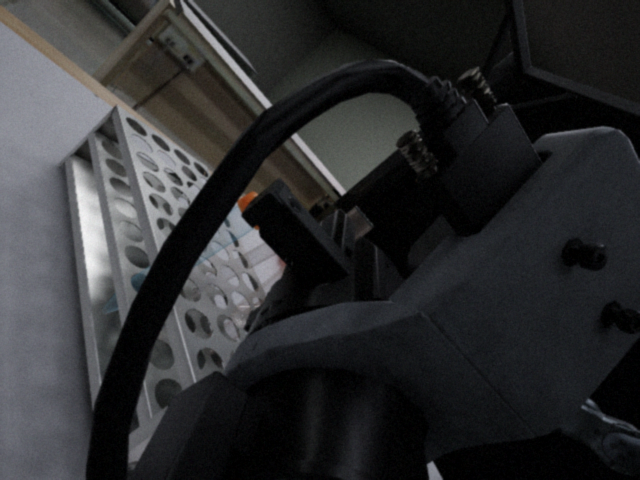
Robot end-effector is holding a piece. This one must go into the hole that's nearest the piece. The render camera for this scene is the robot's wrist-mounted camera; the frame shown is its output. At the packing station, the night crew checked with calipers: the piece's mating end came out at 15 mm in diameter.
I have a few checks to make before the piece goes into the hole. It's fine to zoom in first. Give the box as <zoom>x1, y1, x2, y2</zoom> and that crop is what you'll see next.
<zoom>180, 270, 280, 370</zoom>
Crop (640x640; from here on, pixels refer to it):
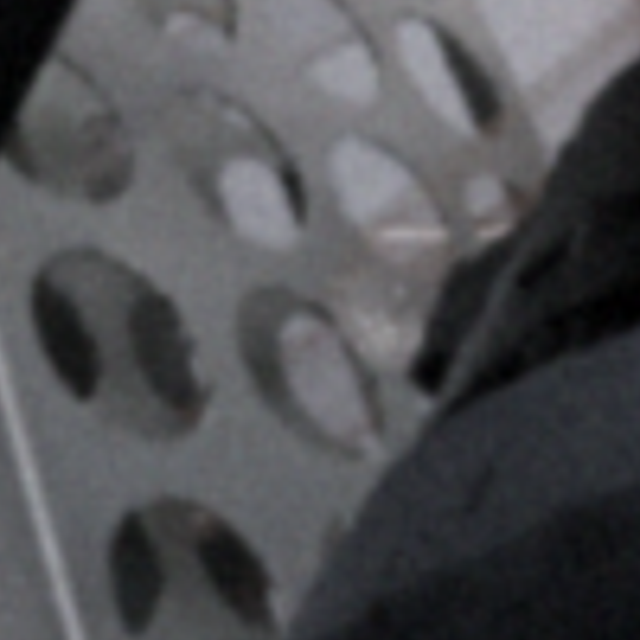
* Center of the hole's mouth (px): (313, 373)
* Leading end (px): (355, 335)
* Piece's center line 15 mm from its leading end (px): (471, 241)
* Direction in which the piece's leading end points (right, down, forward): [-0.76, 0.63, 0.18]
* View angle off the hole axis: 59°
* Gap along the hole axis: 2.4 mm
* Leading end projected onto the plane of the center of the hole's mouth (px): (336, 350)
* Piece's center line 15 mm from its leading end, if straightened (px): (473, 245)
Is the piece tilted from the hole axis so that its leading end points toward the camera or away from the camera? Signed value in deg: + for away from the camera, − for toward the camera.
-1
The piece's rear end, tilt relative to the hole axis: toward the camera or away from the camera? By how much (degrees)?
Away, 1°
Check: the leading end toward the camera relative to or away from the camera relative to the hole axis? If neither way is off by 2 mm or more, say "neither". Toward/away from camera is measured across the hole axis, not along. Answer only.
Away
